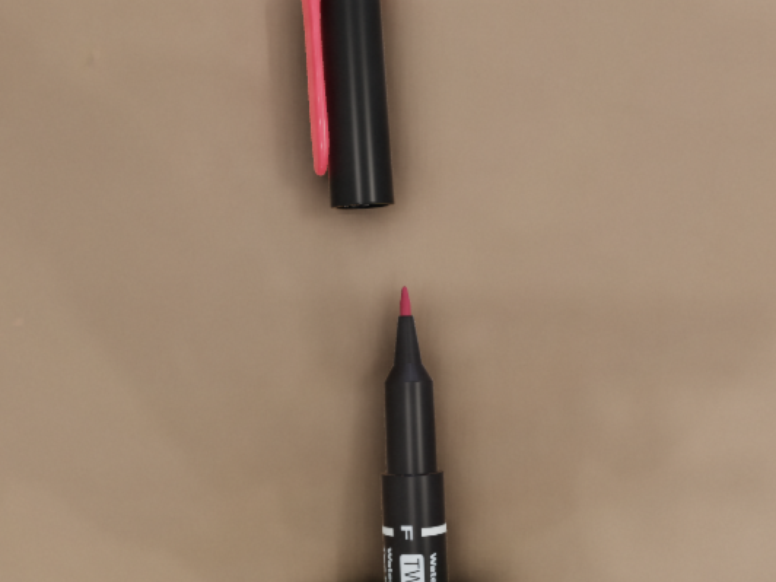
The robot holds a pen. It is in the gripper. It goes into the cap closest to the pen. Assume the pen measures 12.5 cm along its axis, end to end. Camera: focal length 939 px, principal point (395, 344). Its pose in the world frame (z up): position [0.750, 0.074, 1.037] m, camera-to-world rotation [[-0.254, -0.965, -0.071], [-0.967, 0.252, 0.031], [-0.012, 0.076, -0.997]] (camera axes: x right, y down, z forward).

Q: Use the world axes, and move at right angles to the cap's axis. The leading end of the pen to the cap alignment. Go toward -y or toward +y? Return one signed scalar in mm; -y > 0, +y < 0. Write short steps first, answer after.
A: Move to the right ≈ -6.2 mm, along [-0.19, -0.98, -0.02]
Move away from the viewer ≈ -2.6 mm, along [0.00, 0.02, -1.00]
y: -6.2 × -0.98 + -2.6 × 0.02 = 6.0 mm
Answer: -6.0
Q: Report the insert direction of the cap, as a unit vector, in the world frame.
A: [0.98, -0.19, 0.00]
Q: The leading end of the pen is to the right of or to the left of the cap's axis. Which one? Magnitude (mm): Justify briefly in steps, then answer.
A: Leading end at (404, 286), cap at (362, 206)
Gap along the axis ≈ 13.6 mm
Pushed straight in, it lands at (399, 205)
Its miss has a component of 37.1 px to the right
Scale that way ≈ 5.96 px/mm
Offset = 37.1 / 5.96 = 6.2 mm
Answer: Right, 6.2 mm
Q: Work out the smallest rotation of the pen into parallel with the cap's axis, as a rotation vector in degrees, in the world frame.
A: [-1, -6, 1]
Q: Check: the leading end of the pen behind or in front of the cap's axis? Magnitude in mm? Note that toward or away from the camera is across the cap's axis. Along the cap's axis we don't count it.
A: Hard to tell from this view: probably between 1.0 mm behind and 14.0 mm behind. I'd look again from closer, or from another side.
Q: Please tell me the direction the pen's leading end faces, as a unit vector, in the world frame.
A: [0.97, -0.21, -0.11]
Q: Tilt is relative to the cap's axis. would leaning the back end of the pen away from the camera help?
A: yes
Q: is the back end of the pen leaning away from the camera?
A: no
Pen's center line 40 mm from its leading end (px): (414, 522)
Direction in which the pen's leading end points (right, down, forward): [-0.04, -1.00, 0.03]
